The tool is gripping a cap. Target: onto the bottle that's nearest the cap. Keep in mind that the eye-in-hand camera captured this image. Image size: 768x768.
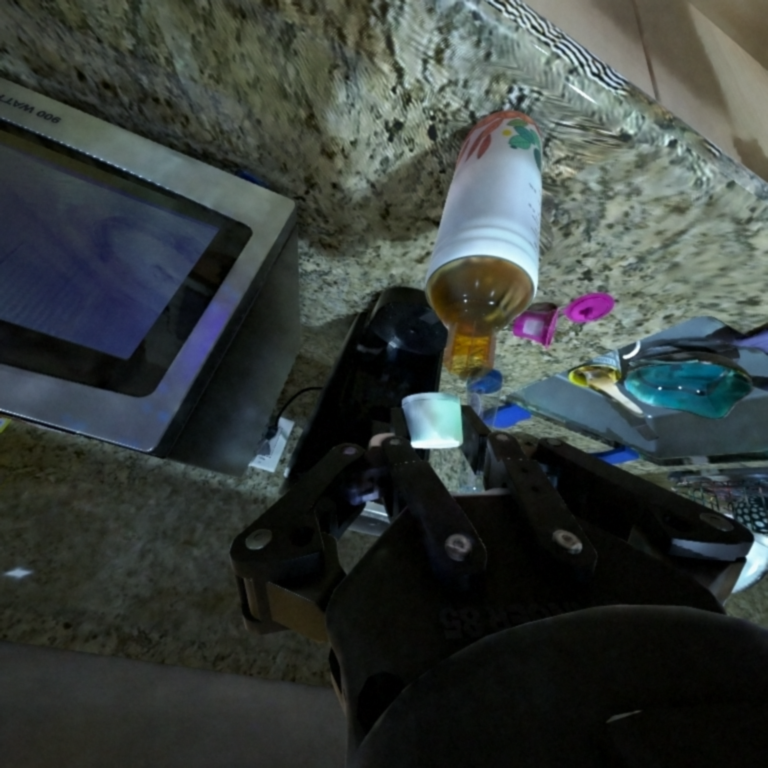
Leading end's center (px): (430,400)
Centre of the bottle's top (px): (467,366)
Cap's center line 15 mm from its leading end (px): (431,427)
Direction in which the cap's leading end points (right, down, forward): [0.02, -0.95, 0.32]
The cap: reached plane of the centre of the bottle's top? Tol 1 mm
No
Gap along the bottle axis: 20.3 mm
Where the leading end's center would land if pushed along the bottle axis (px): (436,368)
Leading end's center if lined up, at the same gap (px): (462,399)
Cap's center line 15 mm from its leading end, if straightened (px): (425,425)
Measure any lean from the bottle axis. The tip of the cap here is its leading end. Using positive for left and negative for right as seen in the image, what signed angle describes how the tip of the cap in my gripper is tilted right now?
12°
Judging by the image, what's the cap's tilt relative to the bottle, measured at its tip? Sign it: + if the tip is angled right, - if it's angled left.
-12°
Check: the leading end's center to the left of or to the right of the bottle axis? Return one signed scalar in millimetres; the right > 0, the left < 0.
-16.3
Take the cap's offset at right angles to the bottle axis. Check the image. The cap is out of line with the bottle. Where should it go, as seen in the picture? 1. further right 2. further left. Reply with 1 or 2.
1
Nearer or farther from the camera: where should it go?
nearer
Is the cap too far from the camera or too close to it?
Too far from the camera, by 8.5 mm.
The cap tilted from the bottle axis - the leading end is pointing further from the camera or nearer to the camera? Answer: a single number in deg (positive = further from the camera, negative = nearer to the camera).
-7
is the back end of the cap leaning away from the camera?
yes
